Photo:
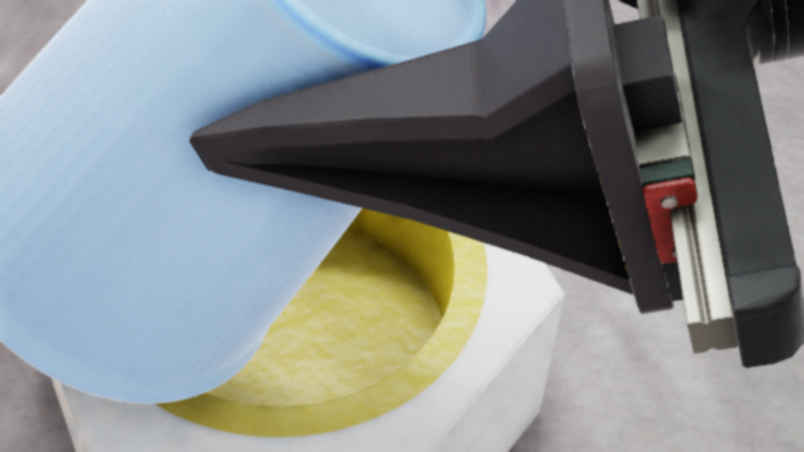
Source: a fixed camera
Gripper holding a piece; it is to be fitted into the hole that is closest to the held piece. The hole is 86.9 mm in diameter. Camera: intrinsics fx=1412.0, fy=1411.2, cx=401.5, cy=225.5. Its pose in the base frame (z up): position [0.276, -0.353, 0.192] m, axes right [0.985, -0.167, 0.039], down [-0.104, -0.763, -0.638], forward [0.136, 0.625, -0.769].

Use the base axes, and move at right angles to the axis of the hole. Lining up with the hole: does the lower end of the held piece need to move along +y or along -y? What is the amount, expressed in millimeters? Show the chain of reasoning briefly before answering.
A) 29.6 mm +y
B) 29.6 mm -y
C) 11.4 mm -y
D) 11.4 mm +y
Move right ≈ 39.8 mm, along [1.00, 0.01, 0.00]
Move farther from the camera ≈ 11.0 mm, along [-0.01, 1.00, 0.00]
y: 39.8 × 0.01 + 11.0 × 1.0 = 11.4 mm
Final answer: D
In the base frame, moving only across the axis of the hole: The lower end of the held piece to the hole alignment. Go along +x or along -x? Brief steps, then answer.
Move right ≈ 39.8 mm, along [1.00, 0.01, 0.00]
Move farther from the camera ≈ 11.0 mm, along [-0.01, 1.00, 0.00]
x: 39.8 × 1.0 + 11.0 × -0.01 = 39.7 mm
Final answer: +x
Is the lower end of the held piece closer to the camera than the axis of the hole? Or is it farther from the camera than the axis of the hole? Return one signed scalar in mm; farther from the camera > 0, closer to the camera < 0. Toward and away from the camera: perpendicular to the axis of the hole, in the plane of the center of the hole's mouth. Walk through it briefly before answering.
Lower end at [115, 239], hole at [284, 261]
Gap along the axis ≈ 29.4 mm
Pushed straight in, it lands at [129, 314]
Its miss has a component of 34.7 px closer to the camera
Scale that way ≈ 3.16 px/mm
Offset = 34.7 / 3.16 = 11.0 mm
Final answer: -11.0
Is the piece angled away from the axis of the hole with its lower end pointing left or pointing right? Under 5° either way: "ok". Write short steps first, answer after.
Lower end at [115, 239]
50 mm back along its center line: [216, 119]
If it were straight, that would be at [86, 84]
The difference has a component of 125.0 px right
At about 4.92 px/mm, that's 125.0 / 4.92 = 25.4 mm
Its tail end leans asin(25.4 / 50) = 31° that way, so its lower end points left
Final answer: Left
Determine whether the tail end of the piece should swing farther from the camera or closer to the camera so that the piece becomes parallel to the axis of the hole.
Farther
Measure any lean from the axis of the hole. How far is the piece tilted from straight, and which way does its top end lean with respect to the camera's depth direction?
8 degrees, top end toward the camera
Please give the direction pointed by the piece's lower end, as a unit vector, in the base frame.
[-0.51, 0.12, -0.85]
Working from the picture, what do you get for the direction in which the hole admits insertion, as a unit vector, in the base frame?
[0.00, 0.00, -1.00]
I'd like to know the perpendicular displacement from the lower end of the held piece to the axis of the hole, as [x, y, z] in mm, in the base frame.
[39.8, 11.2, 0.0]
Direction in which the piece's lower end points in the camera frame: [-0.55, 0.50, 0.66]
